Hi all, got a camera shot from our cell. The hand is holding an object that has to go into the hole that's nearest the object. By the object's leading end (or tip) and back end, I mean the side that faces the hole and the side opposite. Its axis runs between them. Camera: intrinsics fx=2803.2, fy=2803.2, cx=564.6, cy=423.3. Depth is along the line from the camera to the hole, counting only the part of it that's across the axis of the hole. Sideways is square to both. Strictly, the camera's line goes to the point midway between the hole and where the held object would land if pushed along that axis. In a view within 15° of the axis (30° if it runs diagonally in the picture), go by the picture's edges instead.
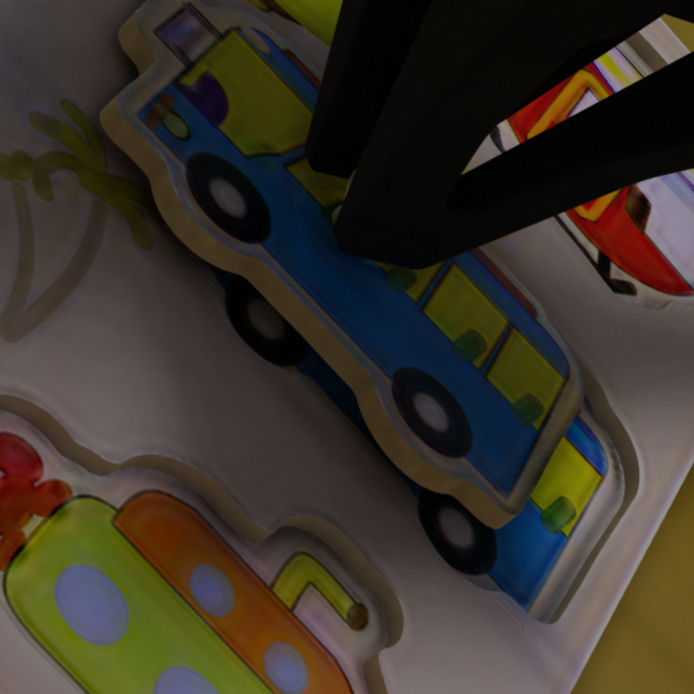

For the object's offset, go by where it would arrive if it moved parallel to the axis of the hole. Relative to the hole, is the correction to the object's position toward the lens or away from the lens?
Away from the lens
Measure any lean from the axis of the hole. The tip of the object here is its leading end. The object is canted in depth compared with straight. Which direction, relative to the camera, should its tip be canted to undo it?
Away from the camera
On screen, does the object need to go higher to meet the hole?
No
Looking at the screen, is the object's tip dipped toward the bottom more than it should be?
Yes
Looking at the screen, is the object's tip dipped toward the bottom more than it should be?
Yes
